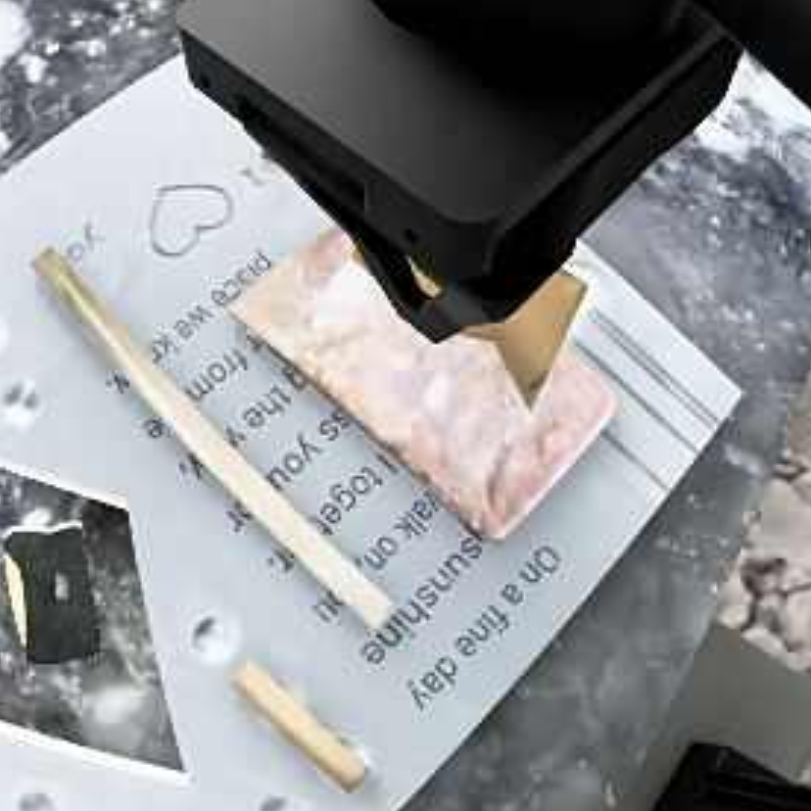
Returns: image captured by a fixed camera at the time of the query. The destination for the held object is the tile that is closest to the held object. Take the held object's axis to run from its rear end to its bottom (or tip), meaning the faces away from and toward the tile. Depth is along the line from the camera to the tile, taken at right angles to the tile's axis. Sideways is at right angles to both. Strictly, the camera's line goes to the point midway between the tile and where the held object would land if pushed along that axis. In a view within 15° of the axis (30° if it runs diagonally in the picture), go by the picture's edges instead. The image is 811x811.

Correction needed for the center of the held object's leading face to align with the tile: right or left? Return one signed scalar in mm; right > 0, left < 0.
-3.8

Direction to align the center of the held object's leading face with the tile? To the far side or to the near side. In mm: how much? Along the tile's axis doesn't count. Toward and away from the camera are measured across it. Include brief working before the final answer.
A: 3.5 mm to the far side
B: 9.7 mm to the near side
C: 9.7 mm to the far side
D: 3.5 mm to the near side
Bottom at (479, 276), tile at (429, 353)
Gap along the axis ≈ 39.3 mm
Pushed straight on, it lands at (452, 332)
Its miss has a component of 28.2 px to the far side
Scale that way ≈ 2.91 px/mm
Offset = 28.2 / 2.91 = 9.7 mm
Answer: B

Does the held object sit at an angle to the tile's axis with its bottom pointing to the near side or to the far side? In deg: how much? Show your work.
If it were straight, the held object would be seen about 30° from end-on
It's seen about 33° from end-on
Its rear end leans 33 - 30 = 3° to the far side, so its bottom points to the near side
Answer: near side, 3°

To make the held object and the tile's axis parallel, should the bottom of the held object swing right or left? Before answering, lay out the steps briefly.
Bottom at (479, 276)
10 mm back along its center line: (484, 256)
If it were straight, that would be at (487, 259)
The difference has a component of 4.2 px left
At about 3.84 px/mm, that's 4.2 / 3.84 = 1.1 mm
Its rear end leans asin(1.1 / 10) = 6° that way, so its bottom points right
Answer: left

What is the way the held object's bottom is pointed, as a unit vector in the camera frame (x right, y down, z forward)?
[-0.16, 0.48, 0.86]
